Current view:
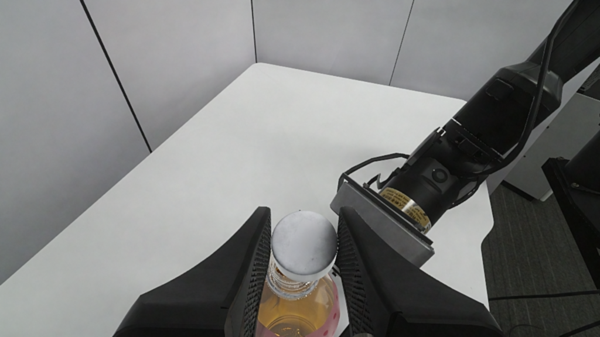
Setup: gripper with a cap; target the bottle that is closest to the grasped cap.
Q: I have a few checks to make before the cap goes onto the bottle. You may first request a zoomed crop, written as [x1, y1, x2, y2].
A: [240, 200, 360, 320]
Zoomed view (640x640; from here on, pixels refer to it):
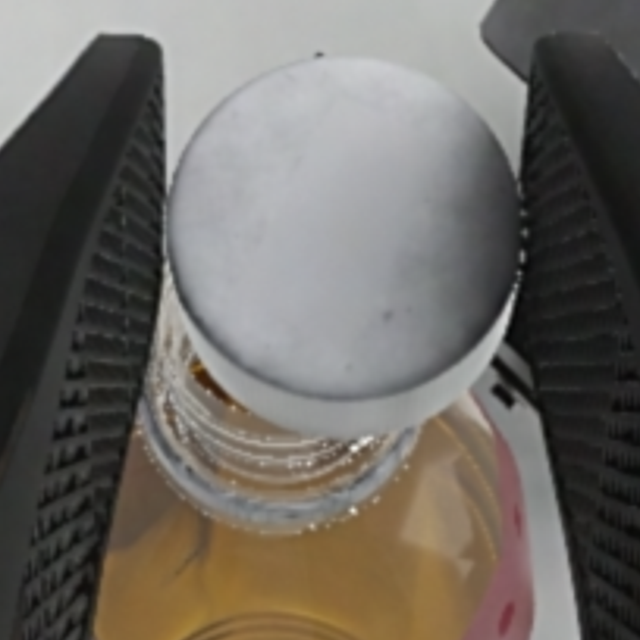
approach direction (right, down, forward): [-0.03, 0.72, 0.70]
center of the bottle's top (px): (281, 308)
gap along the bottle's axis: 12.2 mm
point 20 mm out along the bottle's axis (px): (284, 196)
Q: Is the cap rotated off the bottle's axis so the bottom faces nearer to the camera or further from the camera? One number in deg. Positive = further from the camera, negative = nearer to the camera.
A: 9
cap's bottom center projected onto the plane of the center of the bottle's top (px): (339, 329)
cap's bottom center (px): (344, 264)
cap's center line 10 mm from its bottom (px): (343, 222)
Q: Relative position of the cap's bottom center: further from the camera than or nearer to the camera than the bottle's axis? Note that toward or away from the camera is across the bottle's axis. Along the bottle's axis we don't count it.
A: nearer
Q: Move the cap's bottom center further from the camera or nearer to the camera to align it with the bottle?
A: further
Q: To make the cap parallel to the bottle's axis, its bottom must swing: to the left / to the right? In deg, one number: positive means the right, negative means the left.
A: -3
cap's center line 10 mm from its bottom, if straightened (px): (350, 204)
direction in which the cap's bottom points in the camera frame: [0.02, 0.60, 0.80]
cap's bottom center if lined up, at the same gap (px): (283, 243)
